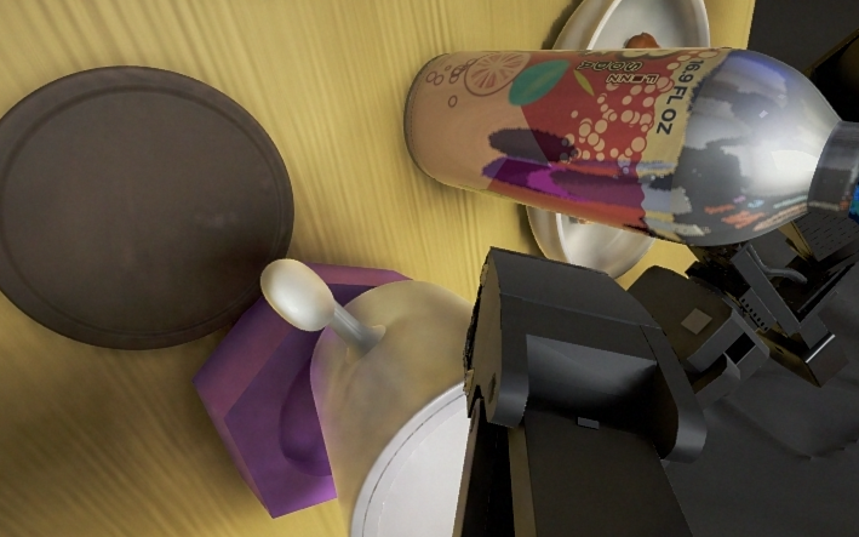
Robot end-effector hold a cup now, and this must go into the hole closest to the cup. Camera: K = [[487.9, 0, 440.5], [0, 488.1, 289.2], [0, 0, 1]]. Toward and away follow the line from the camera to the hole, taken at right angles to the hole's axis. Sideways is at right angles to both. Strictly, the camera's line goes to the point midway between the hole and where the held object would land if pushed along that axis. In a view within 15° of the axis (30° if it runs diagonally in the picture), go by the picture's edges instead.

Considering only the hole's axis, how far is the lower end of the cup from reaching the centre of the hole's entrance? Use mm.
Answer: 15.0 mm
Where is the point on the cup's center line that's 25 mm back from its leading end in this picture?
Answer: (418, 388)
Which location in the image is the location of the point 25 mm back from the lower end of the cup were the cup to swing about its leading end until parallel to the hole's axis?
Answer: (438, 385)
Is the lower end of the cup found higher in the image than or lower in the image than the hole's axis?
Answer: higher
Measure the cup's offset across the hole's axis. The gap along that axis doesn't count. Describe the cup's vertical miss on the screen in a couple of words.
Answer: Too far up
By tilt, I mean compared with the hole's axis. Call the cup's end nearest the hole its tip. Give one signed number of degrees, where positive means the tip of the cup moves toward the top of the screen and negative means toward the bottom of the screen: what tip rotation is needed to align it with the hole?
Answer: -13
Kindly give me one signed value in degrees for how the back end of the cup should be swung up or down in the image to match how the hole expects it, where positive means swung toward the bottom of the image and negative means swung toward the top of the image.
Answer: -13°
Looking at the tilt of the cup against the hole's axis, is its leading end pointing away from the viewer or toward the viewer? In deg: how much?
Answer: 18° away
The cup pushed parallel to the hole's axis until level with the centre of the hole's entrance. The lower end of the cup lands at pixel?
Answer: (378, 347)
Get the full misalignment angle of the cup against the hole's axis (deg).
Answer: 22
